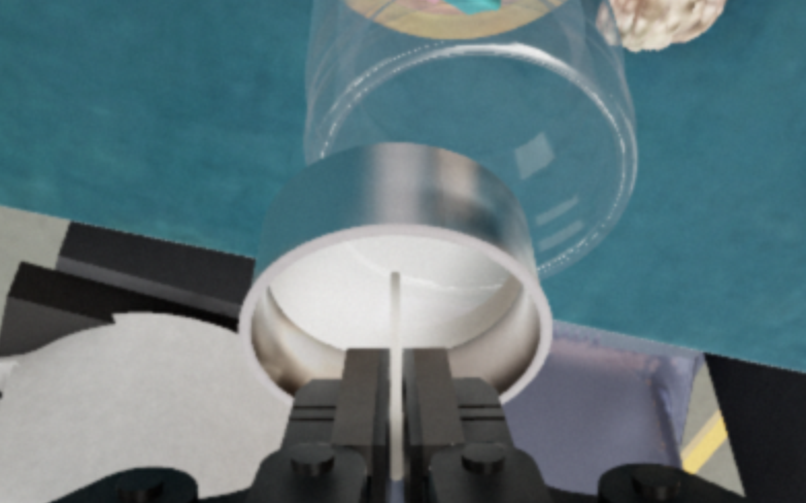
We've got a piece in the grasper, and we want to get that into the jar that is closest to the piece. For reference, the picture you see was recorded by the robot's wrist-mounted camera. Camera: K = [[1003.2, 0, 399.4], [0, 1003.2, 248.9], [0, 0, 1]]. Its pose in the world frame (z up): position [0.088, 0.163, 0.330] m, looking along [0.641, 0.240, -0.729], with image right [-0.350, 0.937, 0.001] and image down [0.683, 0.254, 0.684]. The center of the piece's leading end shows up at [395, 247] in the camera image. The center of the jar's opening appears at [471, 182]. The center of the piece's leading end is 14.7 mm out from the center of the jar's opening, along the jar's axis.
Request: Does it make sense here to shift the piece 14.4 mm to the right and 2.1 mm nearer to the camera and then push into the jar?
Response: Yes. It's already straight, so go ahead.

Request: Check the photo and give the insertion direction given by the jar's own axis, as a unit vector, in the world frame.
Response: [0.00, 0.00, -1.00]

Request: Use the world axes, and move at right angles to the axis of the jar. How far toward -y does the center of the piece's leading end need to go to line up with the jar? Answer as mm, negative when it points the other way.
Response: -12.4

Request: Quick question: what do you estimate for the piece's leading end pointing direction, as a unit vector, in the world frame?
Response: [-0.02, -0.01, -1.00]

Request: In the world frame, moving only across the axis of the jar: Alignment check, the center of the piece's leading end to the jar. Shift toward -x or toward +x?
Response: -x

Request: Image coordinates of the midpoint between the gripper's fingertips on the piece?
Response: [397, 424]

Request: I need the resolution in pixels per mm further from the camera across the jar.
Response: 4.2

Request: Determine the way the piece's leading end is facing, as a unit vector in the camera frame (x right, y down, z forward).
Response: [-0.01, -0.70, 0.72]

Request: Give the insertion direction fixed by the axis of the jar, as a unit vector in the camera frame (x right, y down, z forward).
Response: [0.00, -0.68, 0.73]

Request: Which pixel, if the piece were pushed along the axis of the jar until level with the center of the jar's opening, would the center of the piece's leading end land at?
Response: [395, 194]

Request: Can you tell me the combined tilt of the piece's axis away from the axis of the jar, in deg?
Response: 1 degree
